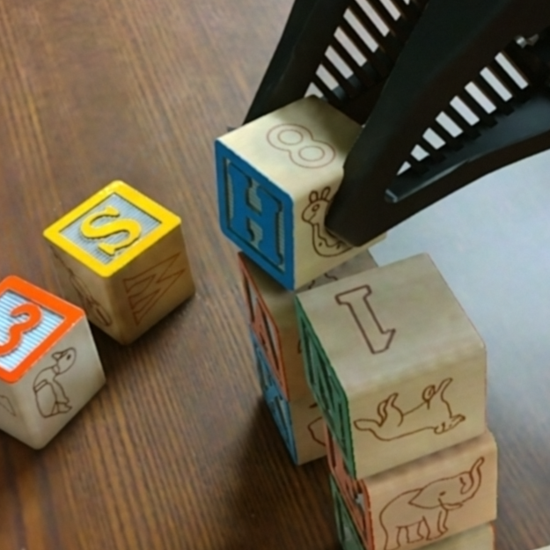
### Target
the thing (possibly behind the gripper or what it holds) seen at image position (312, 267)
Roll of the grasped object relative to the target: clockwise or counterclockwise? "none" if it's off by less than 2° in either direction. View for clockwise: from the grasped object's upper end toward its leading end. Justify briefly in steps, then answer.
Across its leading end, its midline runs from [255, 262] to [348, 212]
Matched to the target, that would run from [246, 251] to [358, 222]
So it's rolled about 18° counterclockwise
Final answer: counterclockwise

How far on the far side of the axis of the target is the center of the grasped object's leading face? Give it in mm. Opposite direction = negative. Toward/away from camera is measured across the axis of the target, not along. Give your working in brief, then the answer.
Leading end at [302, 236], target at [312, 267]
Gap along the axis ≈ 3.0 mm
Pushed straight on, it lands at [304, 245]
Its miss has a component of 23.2 px to the far side
Scale that way ≈ 2.85 px/mm
Offset = 23.2 / 2.85 = 8.1 mm
Final answer: +8.1

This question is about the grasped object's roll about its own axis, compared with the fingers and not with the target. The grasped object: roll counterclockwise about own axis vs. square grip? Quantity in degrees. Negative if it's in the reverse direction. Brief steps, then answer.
Across its leading end, its midline runs from [255, 262] to [348, 212]
Square in the fingers, that would run from [252, 259] to [351, 214]
So it's rolled about 5° counterclockwise
Final answer: +5

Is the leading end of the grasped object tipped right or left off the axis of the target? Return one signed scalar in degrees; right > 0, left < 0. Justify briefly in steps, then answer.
Leading end at [302, 236]
20 mm back along its center line: [302, 173]
If it were straight, that would be at [294, 176]
The difference has a component of 7.8 px right
At about 4.2 px/mm, that's 7.8 / 4.2 = 1.9 mm
Its upper end leans asin(1.9 / 20) = 5° that way, so its leading end points left
Final answer: -5

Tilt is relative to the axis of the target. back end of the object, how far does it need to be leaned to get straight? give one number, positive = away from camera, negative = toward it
-3°

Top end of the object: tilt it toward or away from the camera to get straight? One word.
toward
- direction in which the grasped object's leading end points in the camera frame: [0.00, 0.76, 0.65]
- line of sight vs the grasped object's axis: 49°
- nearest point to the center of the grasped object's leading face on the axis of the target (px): [311, 259]
